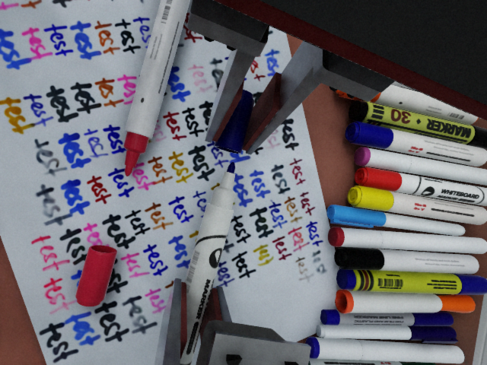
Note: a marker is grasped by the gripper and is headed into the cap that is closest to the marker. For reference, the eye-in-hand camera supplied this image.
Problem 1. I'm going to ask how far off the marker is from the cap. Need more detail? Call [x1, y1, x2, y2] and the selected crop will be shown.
[170, 120, 270, 220]
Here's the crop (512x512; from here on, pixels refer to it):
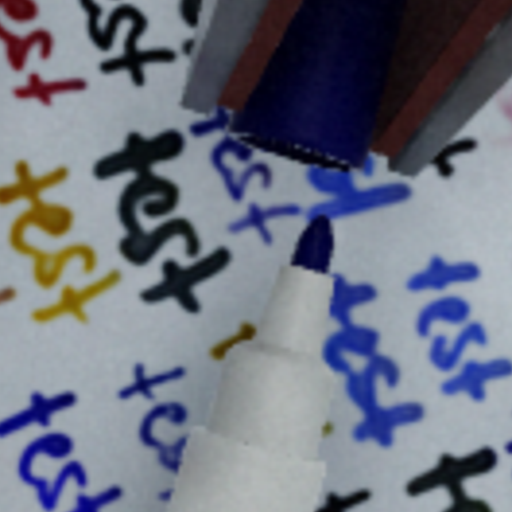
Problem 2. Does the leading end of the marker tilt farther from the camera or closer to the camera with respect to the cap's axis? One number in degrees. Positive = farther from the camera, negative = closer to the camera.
2
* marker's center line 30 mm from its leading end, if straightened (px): x=254, y=472
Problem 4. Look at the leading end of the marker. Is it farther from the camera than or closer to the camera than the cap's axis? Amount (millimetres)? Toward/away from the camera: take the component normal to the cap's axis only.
Hard to tell from this view: somewhere between 5.0 mm closer and 12.0 mm farther. A closer look or another angle would help.
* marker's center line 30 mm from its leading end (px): x=251, y=472
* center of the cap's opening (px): x=294, y=153
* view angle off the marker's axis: 83 degrees
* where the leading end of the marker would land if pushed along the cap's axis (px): x=338, y=163
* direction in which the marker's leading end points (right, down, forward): [0.27, -0.96, 0.05]
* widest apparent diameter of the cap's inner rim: 120 px
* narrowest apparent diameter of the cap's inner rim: 13 px
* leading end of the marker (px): x=324, y=213
